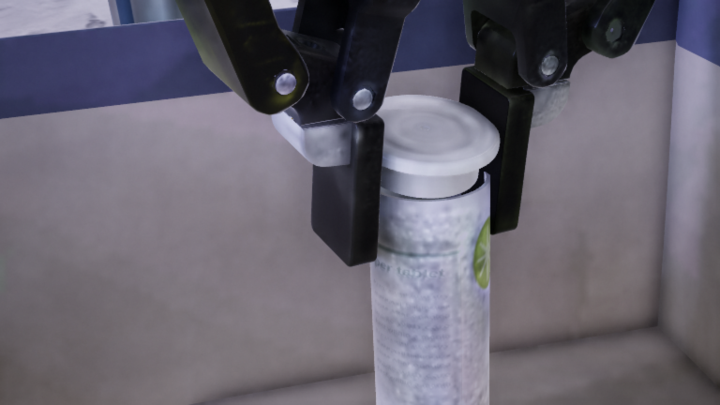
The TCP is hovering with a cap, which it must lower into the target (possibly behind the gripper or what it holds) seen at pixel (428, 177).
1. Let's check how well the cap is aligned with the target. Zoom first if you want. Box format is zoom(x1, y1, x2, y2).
zoom(320, 50, 590, 320)
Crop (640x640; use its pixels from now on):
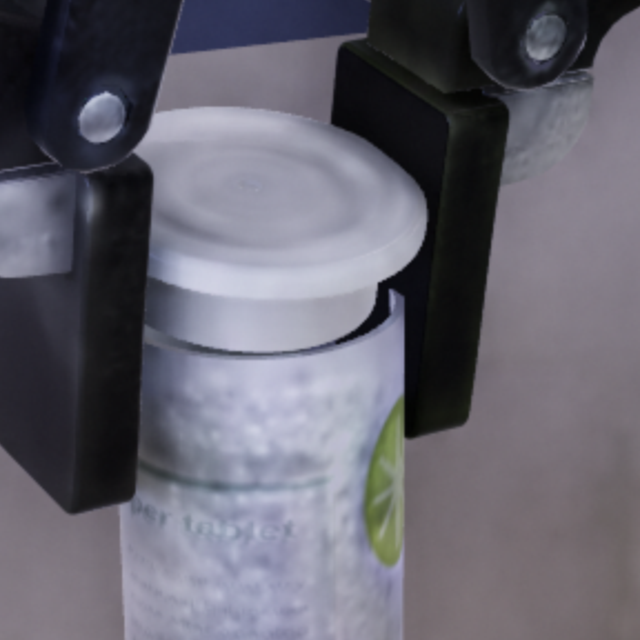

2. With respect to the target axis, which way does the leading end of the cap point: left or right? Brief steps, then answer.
Leading end at (239, 280)
10 mm back along its center line: (249, 192)
If it were straight, that would be at (237, 186)
The difference has a component of 12.1 px right
At about 10.17 px/mm, that's 12.1 / 10.17 = 1.2 mm
Its back end leans asin(1.2 / 10) = 7° that way, so its leading end points left
So: Left

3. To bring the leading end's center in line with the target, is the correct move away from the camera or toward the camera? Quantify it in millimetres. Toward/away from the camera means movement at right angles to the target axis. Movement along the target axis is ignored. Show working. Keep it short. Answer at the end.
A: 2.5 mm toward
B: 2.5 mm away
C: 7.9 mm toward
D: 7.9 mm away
Leading end at (239, 280), target at (256, 302)
Gap along the axis ≈ 3.4 mm
Pushed straight in, it lands at (240, 312)
Its miss has a component of 9.5 px toward the camera
Scale that way ≈ 3.74 px/mm
Offset = 9.5 / 3.74 = 2.5 mm
So: B

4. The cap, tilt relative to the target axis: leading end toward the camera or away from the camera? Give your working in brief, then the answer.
If it were straight, the cap would be seen about 68° from end-on
It's seen about 60° from end-on
Its back end leans 68 - 60 = 8° toward the camera, so its leading end points away from the camera
So: Away
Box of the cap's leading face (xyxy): [103, 214, 375, 351]
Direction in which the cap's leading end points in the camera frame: [-0.07, 0.85, 0.52]
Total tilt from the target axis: 11°
